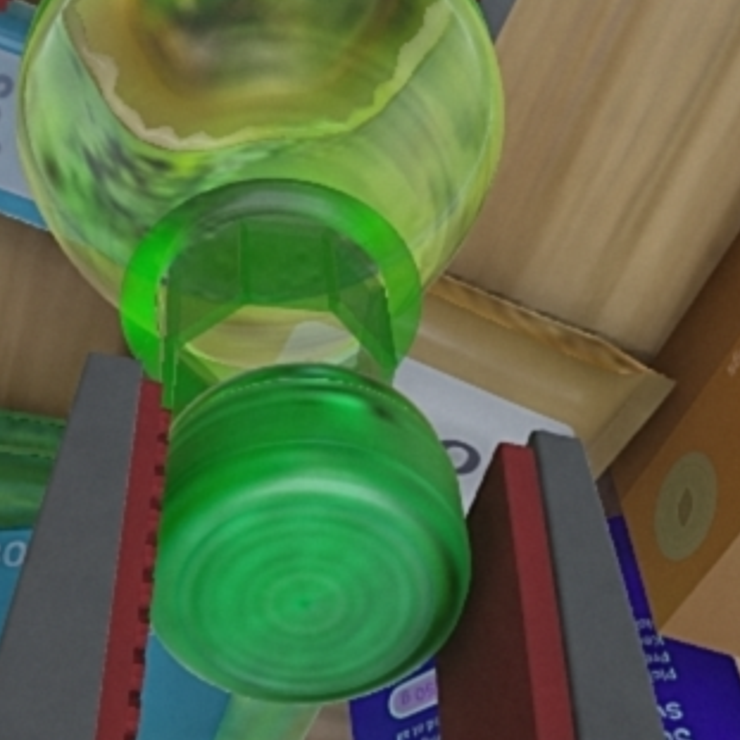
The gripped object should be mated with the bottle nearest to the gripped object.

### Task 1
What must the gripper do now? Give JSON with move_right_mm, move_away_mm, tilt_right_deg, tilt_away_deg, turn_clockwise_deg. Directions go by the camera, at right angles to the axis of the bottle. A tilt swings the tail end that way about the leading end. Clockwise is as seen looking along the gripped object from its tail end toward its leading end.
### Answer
{"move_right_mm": -1.9, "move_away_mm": -3.7, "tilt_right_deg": 1, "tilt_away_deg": 4, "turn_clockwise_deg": 0}
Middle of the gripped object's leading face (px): [300, 482]
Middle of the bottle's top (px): [275, 390]
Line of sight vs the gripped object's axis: 38°
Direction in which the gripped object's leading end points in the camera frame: [0.05, -0.67, 0.74]
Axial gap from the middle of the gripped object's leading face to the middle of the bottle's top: 9.8 mm
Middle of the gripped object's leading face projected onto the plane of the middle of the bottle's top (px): [296, 417]
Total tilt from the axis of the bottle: 5°
